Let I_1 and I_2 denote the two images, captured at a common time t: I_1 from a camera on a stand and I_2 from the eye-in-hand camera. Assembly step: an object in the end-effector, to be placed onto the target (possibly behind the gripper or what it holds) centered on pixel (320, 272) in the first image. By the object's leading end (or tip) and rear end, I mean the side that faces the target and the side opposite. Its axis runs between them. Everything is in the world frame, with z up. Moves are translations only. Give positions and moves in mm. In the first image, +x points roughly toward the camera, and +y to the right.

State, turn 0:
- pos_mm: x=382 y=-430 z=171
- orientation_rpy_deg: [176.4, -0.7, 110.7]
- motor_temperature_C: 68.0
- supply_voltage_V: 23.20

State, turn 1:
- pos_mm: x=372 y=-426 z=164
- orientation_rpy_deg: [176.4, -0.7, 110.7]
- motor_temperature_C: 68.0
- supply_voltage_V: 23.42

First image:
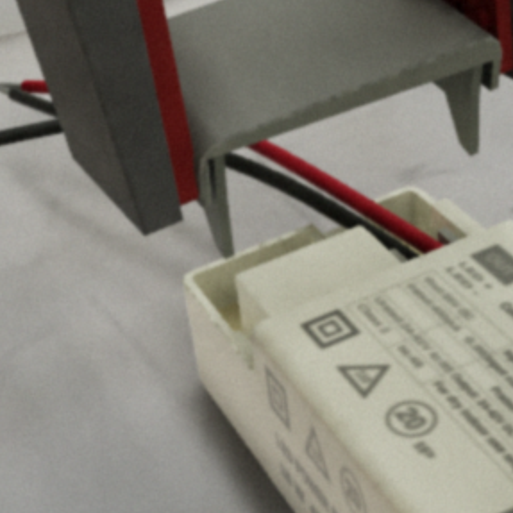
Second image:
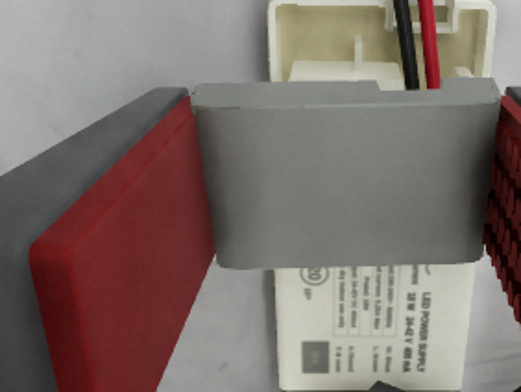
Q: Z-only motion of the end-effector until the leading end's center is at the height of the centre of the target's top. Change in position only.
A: x=0 y=0 z=-18

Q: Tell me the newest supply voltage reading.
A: 23.42 V

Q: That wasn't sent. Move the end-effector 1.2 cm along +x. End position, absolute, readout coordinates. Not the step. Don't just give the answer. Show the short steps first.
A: Now at x=372 y=-426 z=164
Move by x=12 y=0 z=0
x: 372 + 12 = 384
y: -426 + 0 = -426
z: 164 + 0 = 164
Answer: x=384 y=-426 z=164

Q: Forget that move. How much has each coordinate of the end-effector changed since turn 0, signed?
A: x=-10 y=4 z=-7
